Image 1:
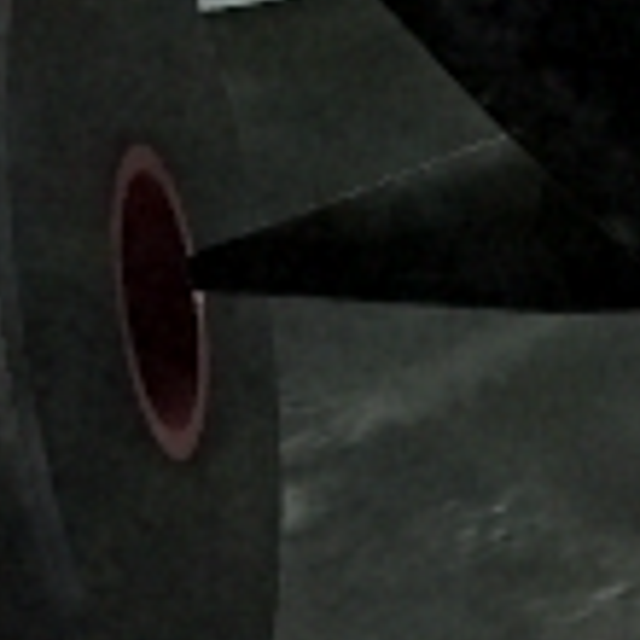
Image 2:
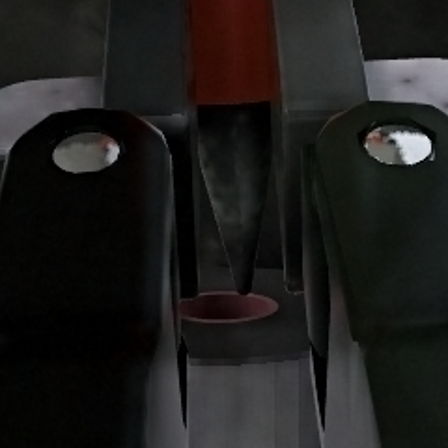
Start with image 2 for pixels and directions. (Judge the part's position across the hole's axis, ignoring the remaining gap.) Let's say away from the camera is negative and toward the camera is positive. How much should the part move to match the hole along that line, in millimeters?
-2 mm
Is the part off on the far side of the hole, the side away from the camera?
No
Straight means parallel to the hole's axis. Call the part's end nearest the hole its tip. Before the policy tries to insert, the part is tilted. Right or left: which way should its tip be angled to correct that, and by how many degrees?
Left, 3 degrees
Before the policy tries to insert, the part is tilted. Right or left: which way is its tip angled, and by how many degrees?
Right, 3 degrees
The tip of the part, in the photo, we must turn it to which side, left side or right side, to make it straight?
left
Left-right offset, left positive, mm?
-3 mm
